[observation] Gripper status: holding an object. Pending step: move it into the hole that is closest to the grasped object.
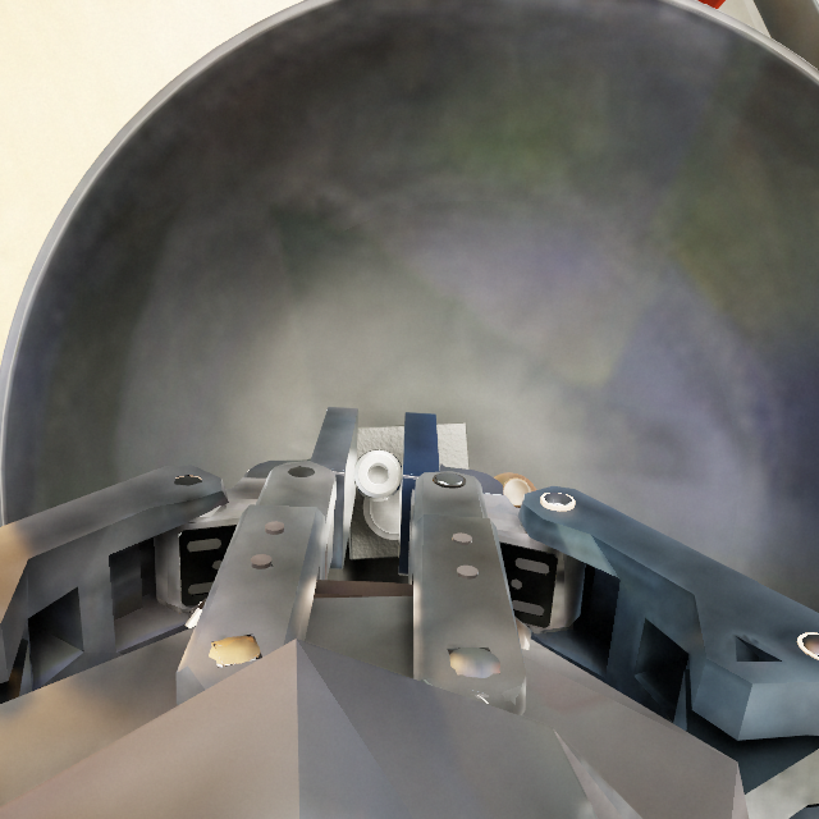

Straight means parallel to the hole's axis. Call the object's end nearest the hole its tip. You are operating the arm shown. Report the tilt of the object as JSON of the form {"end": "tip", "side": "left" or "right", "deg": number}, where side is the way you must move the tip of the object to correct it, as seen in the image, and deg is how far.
{"end": "tip", "side": "left", "deg": 4}
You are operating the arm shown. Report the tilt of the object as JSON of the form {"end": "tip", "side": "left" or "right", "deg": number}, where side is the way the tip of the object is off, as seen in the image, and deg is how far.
{"end": "tip", "side": "right", "deg": 4}
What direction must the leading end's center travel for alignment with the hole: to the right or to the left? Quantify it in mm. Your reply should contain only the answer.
right, 4.8 mm
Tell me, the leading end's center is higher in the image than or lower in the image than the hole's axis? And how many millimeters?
higher, 6.5 mm
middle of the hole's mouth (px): (395, 507)
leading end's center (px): (378, 477)
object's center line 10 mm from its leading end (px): (378, 473)
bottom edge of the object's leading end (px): (378, 501)
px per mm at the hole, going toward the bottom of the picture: 4.2
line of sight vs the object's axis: 5°
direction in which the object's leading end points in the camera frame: [-0.04, 0.17, 0.99]
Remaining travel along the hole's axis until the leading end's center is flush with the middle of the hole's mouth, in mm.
Hard to tell when looking along the axis: about 0 to 13 mm. A look from the side would help.
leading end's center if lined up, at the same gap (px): (398, 505)
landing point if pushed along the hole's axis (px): (375, 480)
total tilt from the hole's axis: 4°
